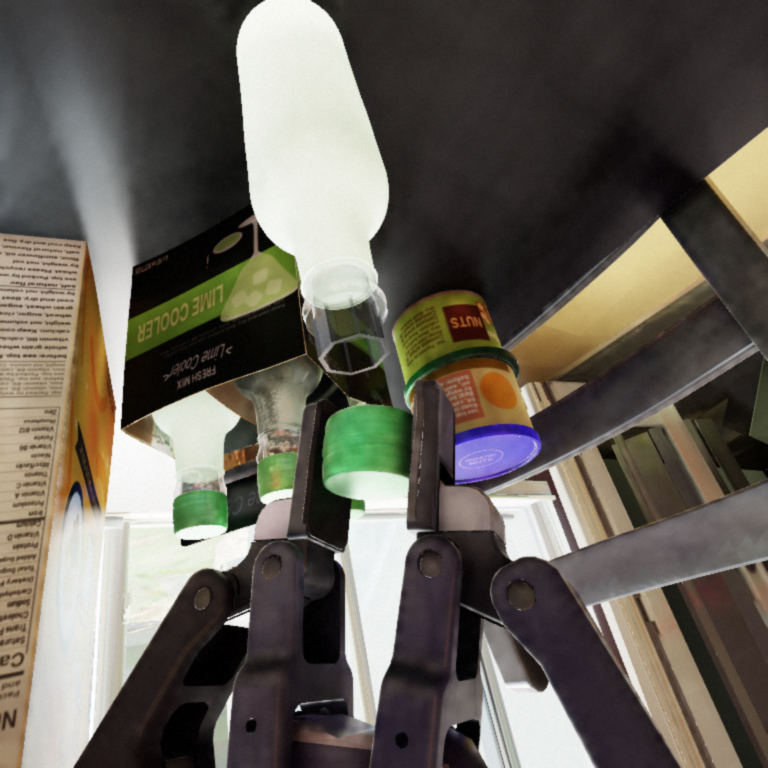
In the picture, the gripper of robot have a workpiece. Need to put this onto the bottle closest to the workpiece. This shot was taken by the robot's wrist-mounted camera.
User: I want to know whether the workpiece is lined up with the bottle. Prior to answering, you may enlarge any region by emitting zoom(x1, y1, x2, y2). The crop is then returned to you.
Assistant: zoom(270, 290, 520, 540)
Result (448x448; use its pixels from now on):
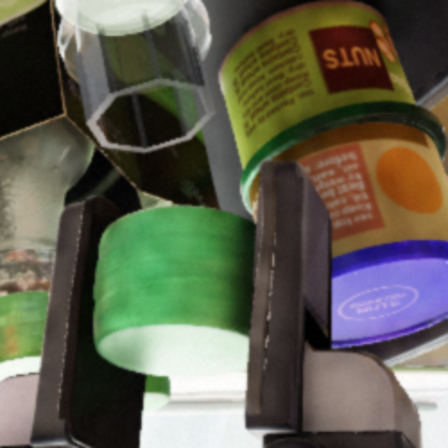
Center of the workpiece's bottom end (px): (186, 241)
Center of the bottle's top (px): (151, 118)
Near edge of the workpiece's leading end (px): (178, 200)
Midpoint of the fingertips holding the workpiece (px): (193, 205)
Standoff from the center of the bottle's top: 22 mm
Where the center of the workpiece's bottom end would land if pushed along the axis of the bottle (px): (159, 119)
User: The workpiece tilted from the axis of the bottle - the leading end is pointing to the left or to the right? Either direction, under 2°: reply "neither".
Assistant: Right
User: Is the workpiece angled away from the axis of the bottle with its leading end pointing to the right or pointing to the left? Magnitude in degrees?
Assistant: Right, 13°
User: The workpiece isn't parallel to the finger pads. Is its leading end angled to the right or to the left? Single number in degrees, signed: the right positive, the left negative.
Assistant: -2
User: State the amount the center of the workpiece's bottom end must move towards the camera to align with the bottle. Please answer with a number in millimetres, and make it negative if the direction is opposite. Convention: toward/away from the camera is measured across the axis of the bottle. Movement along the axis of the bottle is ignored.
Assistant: 1
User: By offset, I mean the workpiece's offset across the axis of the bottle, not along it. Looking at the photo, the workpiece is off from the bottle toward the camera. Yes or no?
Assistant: No
